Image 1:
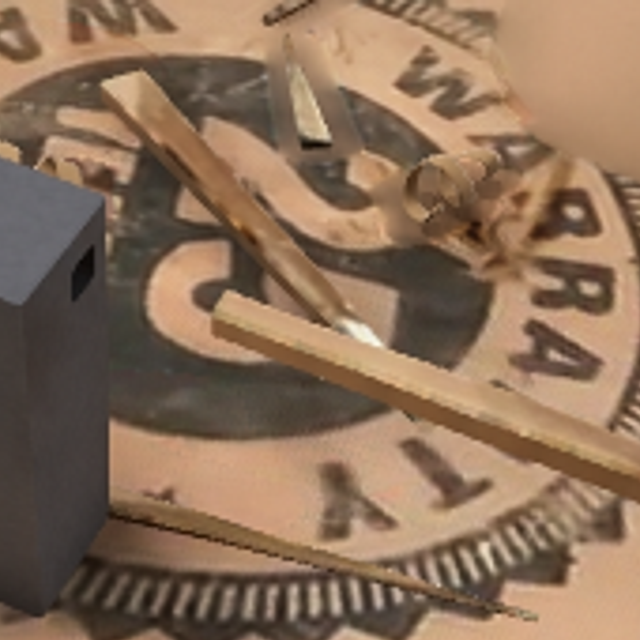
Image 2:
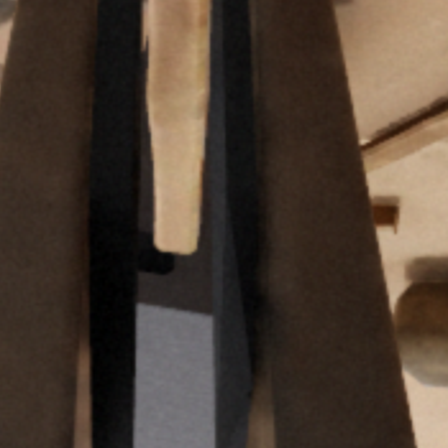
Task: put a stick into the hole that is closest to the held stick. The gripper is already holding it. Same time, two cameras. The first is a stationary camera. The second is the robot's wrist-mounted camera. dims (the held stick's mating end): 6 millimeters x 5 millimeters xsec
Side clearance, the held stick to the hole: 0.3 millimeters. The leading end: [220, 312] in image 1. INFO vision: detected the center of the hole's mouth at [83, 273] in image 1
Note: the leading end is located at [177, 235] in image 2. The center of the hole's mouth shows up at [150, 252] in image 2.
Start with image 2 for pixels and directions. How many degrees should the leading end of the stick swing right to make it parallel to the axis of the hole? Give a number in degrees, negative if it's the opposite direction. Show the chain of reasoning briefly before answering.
Leading end at [177, 235]
50 mm back along its center line: [179, 22]
If it were straight, that would be at [174, 16]
The difference has a component of 5.4 px right
At about 10.2 px/mm, that's 5.4 / 10.2 = 0.5 mm
Its back end leans asin(0.5 / 50) = 1° that way, so its leading end points left
Final answer: 1
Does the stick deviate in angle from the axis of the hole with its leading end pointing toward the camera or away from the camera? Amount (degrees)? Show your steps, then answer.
If it were straight, the stick would be seen about 26° from end-on
It's seen about 25° from end-on
Its back end leans 26 - 25 = 1° toward the camera, so its leading end points away from the camera
Final answer: Away, 1°
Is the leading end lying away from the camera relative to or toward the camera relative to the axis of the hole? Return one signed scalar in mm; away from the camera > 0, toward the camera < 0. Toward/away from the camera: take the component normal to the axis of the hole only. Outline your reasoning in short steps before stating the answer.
Image 2: leading end at [177, 235], hole at [150, 252]
Image 1: leading end at [220, 312], hole at [83, 273]
Let g be the gap along the axis, d the offset away from image 2's camera, and s the offset to the right in image 2
s ≈ 3.3 mm
In image 2 it looks 1.9 mm out along the axis: 0.42 g + 0.91 d - 0.01 s = 1.9
In image 1 it looks 16.6 mm out along the axis: 0.94 g + 0.29 d - 0.19 s = 16.6
Solving: g = 20.6 mm, d = -7.4 mm
Final answer: -7.4
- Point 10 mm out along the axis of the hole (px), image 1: [155, 300]
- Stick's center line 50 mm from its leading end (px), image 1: [607, 459]
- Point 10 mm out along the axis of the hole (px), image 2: [149, 218]
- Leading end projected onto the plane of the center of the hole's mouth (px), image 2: [178, 306]
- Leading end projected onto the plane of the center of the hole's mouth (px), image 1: [64, 254]
